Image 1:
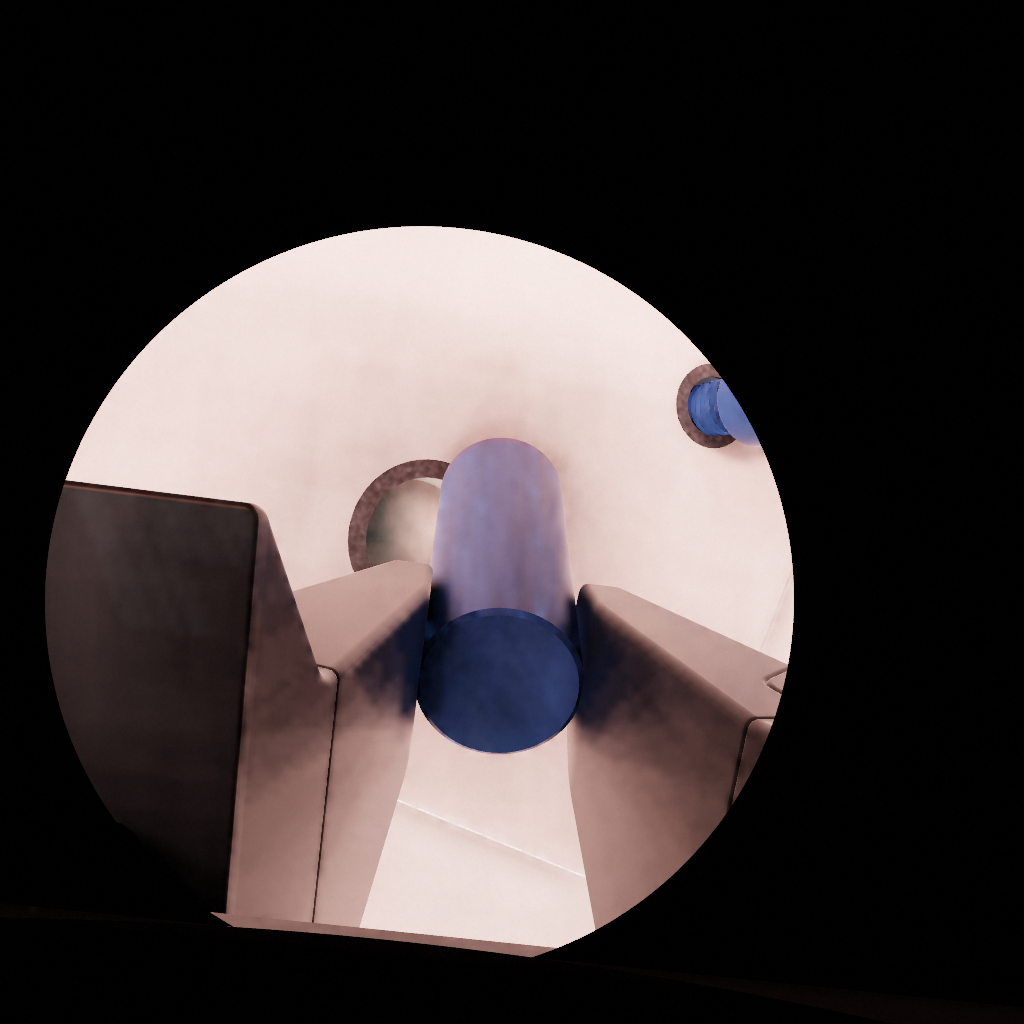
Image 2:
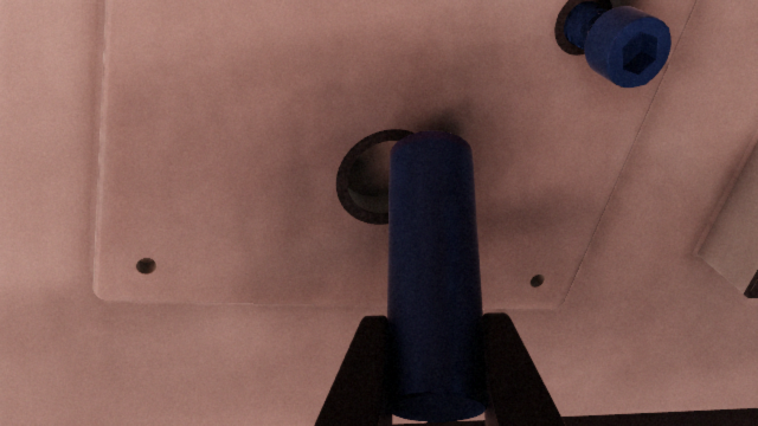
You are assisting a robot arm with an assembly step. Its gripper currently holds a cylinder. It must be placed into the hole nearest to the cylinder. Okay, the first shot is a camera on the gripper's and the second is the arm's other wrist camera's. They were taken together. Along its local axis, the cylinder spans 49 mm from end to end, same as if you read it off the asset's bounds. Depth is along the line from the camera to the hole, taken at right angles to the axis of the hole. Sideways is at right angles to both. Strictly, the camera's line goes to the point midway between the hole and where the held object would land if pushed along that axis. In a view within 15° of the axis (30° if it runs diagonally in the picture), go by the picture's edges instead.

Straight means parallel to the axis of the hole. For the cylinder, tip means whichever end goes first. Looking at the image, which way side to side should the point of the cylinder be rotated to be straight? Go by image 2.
Left
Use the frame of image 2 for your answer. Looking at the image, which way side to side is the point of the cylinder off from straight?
Right
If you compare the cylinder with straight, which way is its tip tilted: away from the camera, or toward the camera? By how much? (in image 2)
Toward the camera, 17 degrees
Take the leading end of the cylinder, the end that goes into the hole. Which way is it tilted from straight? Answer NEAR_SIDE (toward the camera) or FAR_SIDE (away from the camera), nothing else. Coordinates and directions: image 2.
NEAR_SIDE
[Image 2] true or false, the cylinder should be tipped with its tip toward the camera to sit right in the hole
false
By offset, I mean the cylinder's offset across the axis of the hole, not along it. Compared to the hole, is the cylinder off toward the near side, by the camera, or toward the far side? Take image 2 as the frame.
Toward the near side, 3.4 mm.
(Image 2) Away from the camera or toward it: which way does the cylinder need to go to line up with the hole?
away
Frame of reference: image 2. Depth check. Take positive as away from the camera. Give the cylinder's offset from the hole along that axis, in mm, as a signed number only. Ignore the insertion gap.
-3.4
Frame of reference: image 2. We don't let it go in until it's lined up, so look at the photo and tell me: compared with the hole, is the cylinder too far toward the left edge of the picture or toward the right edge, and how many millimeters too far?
Toward the right edge, 9.7 mm
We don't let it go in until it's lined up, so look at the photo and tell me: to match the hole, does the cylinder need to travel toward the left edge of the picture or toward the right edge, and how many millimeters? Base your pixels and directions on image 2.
Toward the left edge, 9.7 mm
